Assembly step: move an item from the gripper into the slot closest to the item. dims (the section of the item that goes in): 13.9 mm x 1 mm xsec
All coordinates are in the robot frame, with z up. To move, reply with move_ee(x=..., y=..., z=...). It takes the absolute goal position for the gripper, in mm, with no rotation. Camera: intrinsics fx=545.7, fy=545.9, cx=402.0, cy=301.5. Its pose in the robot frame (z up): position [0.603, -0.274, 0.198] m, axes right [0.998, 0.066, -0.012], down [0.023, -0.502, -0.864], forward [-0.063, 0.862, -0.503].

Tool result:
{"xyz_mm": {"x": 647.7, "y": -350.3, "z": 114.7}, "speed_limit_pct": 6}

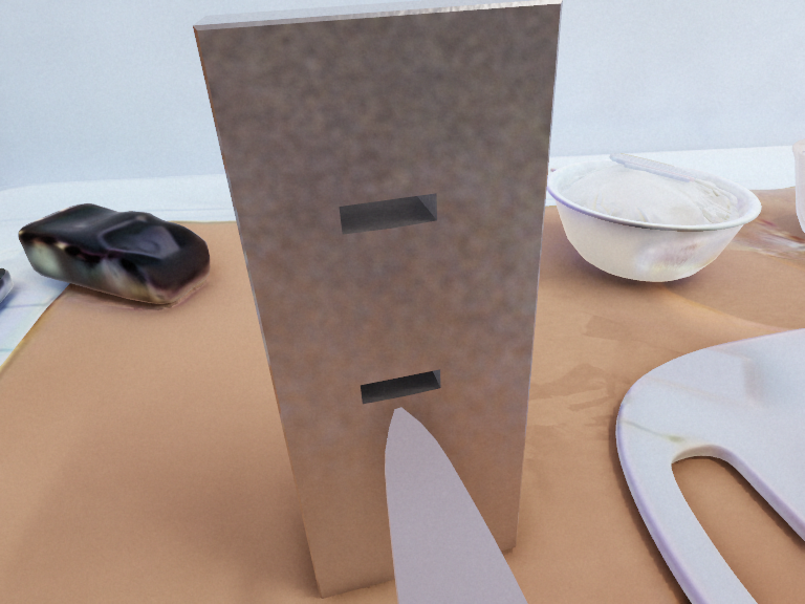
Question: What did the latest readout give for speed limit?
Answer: 6%
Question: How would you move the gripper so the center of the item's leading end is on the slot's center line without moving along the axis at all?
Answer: move_ee(x=651.4, y=-349.1, z=108.8)
